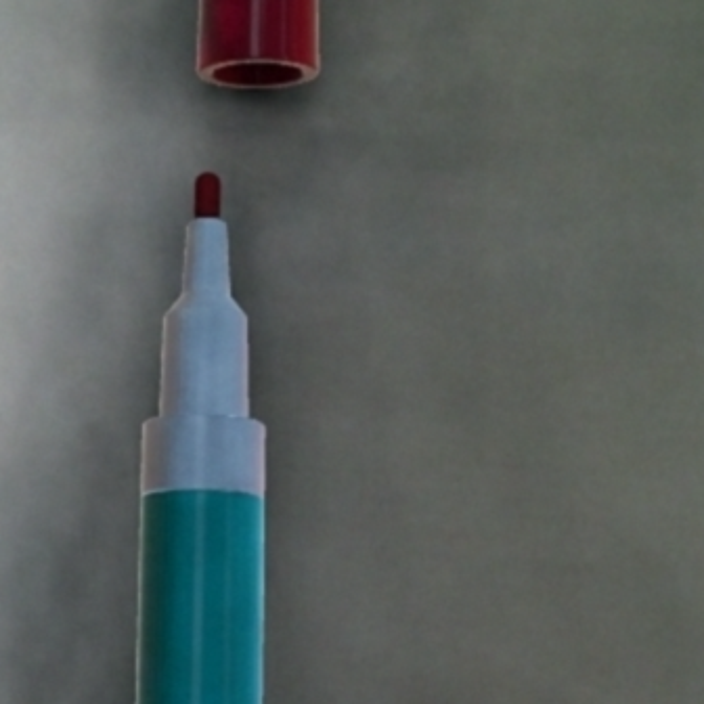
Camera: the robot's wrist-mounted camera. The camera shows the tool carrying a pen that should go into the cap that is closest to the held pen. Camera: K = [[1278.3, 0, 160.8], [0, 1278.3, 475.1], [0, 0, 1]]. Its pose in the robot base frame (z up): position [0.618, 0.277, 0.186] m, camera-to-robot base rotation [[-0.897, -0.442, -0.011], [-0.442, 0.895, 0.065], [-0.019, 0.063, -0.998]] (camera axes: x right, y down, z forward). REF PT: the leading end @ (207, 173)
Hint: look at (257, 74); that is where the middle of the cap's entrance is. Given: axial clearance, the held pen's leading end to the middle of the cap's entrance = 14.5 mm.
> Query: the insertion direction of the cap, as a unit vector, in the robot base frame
[0.43, -0.90, 0.01]
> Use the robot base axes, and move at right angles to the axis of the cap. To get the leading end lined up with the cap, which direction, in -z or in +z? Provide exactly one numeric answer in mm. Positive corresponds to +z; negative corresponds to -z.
-5.9
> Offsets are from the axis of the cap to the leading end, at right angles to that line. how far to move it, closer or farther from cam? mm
farther, 6.1 mm
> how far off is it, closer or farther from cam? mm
closer, 6.1 mm
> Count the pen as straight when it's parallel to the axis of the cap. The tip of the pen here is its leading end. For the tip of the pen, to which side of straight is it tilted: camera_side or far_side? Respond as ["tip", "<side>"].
["tip", "far_side"]
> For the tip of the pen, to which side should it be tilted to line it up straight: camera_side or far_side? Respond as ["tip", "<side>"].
["tip", "camera_side"]
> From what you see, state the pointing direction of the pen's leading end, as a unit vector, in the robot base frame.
[0.42, -0.89, -0.20]
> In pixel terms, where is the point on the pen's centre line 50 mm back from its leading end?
(201, 545)
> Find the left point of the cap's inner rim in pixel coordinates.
(212, 74)
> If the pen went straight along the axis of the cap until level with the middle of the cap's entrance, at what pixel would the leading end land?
(209, 63)
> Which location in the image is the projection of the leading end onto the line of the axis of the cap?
(255, 180)
